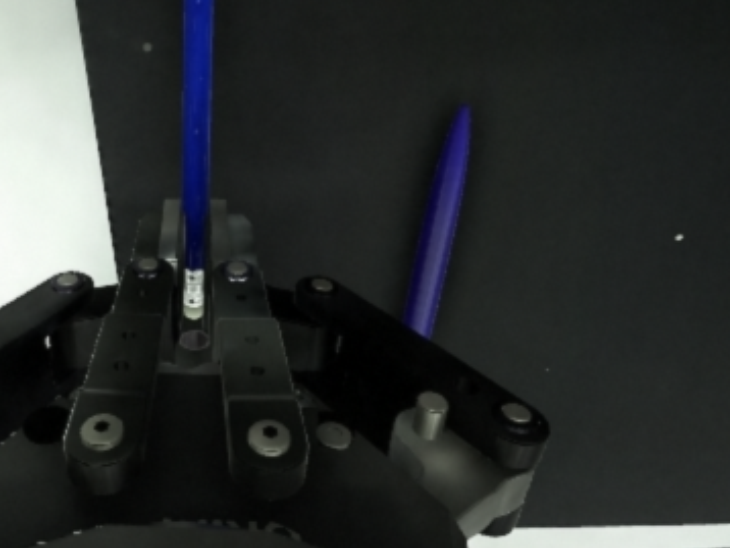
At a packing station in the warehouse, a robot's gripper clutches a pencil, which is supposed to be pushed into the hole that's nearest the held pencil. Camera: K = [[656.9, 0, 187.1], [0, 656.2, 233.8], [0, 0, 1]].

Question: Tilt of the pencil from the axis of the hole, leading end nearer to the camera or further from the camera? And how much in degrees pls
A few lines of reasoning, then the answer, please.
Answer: If it were straight, the pencil would be seen about 52° from end-on
It's seen about 59° from end-on
Its rear end leans 59 - 52 = 7° further from the camera, so its leading end points nearer to the camera
=> 7° nearer
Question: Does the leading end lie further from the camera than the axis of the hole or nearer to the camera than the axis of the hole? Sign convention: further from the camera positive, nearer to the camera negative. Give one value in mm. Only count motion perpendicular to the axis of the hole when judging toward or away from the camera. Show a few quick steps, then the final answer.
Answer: Leading end at (193, 317), hole at (194, 339)
Gap along the axis ≈ 11.6 mm
Pushed straight in, it lands at (194, 346)
Its miss has a component of 7.0 px nearer to the camera
Scale that way ≈ 2.11 px/mm
Offset = 7.0 / 2.11 = 3.3 mm
=> -3.3
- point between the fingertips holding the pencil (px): (195, 227)
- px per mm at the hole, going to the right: 3.2
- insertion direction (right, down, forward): [0.01, 0.86, 0.51]
